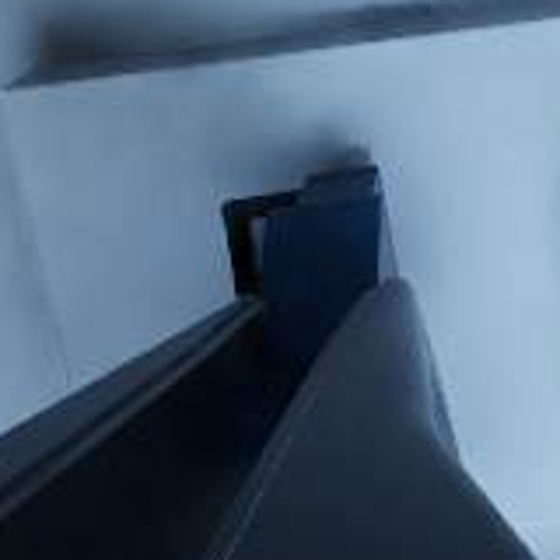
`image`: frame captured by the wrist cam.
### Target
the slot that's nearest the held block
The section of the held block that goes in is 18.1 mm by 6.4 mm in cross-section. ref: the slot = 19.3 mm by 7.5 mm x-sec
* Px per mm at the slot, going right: 10.6

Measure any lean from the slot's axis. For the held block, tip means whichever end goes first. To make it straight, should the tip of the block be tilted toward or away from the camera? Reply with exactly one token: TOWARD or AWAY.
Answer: AWAY

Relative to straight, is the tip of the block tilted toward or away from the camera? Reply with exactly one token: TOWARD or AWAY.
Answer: TOWARD
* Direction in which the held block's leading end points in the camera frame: [0.09, -0.41, 0.91]
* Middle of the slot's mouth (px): (302, 310)
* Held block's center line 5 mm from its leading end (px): (355, 289)

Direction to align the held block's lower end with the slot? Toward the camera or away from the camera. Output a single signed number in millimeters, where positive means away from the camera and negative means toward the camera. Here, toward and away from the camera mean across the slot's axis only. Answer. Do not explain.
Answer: 8.0

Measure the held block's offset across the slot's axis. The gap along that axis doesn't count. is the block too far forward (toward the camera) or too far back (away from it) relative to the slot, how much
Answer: too far forward, 8.0 mm

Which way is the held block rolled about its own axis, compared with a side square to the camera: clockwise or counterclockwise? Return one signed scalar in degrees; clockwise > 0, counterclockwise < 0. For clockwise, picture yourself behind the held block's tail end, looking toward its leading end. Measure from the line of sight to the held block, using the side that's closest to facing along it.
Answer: -22
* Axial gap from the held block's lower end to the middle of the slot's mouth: 3.4 mm
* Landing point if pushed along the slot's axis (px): (365, 249)
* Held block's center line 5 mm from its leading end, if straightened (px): (354, 285)
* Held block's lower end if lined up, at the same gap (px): (297, 325)
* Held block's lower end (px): (361, 263)
